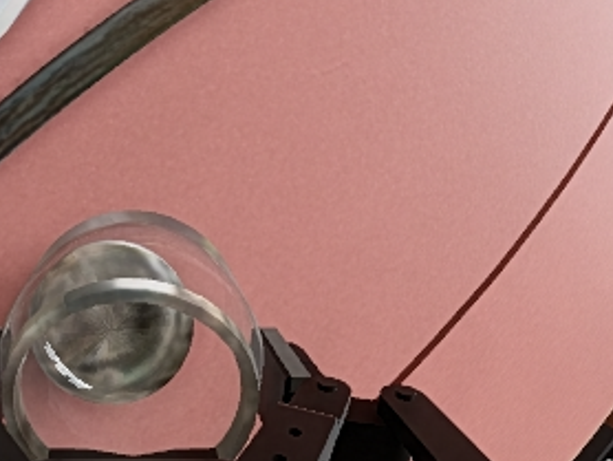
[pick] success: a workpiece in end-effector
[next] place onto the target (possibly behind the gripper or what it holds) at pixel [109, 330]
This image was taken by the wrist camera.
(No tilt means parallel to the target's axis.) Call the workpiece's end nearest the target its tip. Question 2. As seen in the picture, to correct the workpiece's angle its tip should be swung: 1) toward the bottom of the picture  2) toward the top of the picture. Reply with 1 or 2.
1
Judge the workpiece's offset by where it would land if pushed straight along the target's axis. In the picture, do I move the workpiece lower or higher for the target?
Move it lower in the picture.
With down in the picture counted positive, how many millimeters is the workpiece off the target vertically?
-11.8 mm
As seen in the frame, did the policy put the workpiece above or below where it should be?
Above
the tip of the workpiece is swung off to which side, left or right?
right
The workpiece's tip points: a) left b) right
b
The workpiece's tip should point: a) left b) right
a
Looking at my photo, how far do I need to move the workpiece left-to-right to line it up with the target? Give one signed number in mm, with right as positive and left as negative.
-8.7 mm
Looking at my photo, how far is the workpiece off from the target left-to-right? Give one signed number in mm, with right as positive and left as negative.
+8.7 mm
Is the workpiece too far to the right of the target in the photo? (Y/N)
Y
